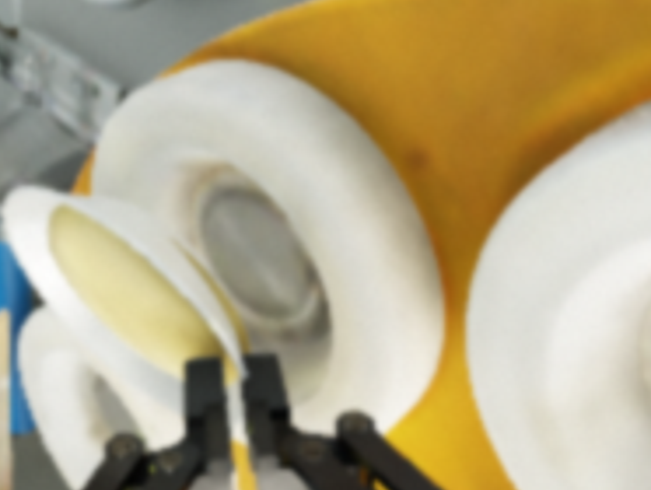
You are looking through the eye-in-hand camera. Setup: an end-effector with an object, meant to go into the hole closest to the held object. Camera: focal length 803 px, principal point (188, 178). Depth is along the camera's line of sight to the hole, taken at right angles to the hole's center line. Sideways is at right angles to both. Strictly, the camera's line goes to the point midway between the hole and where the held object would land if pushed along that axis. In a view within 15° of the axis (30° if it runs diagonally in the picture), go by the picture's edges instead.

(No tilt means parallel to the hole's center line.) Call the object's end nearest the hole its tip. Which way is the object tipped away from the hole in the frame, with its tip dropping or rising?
rising
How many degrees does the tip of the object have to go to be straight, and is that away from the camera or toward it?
8°, away from the camera
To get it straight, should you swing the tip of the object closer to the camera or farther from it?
farther
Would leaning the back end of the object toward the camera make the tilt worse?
No
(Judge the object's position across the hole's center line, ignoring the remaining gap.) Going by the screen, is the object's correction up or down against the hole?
The correction is down on the screen.
